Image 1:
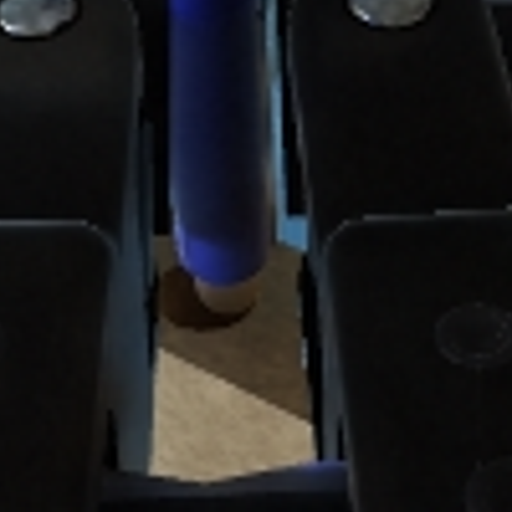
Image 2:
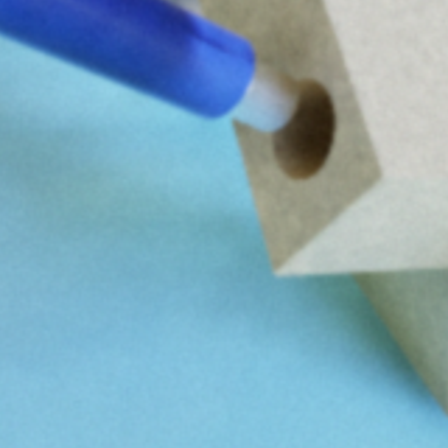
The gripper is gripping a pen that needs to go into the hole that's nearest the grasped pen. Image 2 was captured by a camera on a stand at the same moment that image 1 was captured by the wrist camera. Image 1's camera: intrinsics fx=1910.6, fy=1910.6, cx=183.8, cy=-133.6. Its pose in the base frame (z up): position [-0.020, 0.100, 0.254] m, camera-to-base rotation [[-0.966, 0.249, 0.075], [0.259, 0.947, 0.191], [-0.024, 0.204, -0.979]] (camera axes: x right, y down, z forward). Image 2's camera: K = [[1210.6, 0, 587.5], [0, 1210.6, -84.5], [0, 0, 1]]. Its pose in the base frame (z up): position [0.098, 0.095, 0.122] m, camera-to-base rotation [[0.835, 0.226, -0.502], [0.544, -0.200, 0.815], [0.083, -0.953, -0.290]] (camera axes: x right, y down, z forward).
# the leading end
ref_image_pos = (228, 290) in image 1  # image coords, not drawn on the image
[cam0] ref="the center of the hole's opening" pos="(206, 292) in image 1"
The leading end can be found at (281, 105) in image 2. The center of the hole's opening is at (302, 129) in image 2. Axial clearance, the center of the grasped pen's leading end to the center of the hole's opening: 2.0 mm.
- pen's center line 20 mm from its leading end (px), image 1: (222, 188)
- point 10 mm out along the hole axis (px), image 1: (201, 225)
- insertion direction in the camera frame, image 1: [0.06, 0.85, 0.52]
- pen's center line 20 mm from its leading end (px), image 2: (144, 45)
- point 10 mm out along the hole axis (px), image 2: (229, 124)
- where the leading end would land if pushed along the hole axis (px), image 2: (295, 106)
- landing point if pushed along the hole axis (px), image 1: (229, 303)
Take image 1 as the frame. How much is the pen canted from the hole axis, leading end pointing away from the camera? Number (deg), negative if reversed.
16
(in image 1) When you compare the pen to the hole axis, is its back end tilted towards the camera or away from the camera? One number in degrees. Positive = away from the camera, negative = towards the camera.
-16
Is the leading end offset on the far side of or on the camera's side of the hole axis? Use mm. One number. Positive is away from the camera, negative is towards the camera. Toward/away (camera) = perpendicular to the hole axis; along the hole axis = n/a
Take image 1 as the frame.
-2
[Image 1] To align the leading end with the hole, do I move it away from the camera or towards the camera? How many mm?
2 mm away
